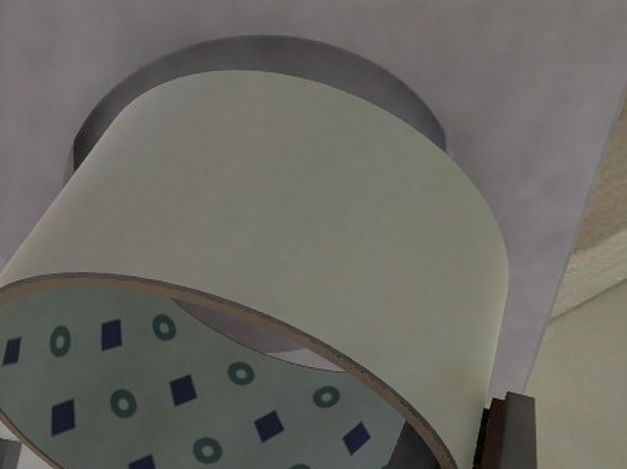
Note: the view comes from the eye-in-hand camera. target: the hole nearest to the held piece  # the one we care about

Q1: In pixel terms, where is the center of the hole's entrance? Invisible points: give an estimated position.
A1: (267, 218)
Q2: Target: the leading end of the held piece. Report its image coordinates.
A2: (296, 250)
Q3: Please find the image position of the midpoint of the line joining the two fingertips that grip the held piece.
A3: (464, 444)
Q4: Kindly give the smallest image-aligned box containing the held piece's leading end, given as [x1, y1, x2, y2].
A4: [97, 69, 508, 378]
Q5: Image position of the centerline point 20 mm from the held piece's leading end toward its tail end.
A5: (261, 332)
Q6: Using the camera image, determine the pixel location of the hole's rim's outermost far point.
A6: (277, 352)
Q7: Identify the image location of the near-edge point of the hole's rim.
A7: (253, 34)
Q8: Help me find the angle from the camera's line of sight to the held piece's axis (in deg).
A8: 51
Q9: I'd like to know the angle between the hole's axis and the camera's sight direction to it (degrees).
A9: 38
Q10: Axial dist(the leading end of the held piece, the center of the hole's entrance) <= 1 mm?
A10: No
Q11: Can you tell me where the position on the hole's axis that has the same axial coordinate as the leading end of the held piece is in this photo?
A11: (270, 295)
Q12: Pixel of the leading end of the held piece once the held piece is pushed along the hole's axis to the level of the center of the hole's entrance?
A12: (290, 176)
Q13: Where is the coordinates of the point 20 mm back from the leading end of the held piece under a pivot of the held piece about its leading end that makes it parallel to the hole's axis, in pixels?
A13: (302, 325)
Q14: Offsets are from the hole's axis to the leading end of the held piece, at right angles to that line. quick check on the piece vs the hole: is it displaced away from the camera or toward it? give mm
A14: toward the camera, 11.1 mm
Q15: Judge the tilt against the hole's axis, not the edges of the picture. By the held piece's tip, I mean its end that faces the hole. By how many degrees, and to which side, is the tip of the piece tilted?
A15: 21° to the right
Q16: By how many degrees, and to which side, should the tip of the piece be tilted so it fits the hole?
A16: 21° to the left
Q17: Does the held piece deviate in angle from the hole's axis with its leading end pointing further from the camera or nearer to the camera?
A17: Nearer
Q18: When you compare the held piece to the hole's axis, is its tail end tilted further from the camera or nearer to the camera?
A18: Further
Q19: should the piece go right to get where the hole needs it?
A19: no
